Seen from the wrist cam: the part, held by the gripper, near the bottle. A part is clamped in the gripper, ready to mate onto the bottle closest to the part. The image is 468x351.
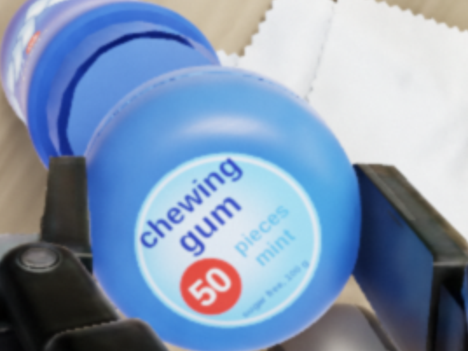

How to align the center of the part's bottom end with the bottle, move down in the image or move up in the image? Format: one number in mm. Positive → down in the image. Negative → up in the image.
-5
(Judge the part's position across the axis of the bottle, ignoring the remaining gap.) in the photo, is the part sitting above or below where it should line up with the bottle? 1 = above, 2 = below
2
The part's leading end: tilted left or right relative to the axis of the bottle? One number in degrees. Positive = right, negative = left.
12
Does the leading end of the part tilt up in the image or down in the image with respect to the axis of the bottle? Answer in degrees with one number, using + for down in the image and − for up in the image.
-5
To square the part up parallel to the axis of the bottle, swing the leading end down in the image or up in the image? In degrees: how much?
down, 5°
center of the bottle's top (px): [150, 122]
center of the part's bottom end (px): [210, 193]
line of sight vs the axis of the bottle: 22°
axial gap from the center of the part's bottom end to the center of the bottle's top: 39 mm
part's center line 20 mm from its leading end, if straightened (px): [249, 231]
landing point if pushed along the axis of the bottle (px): [155, 140]
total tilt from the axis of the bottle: 13°
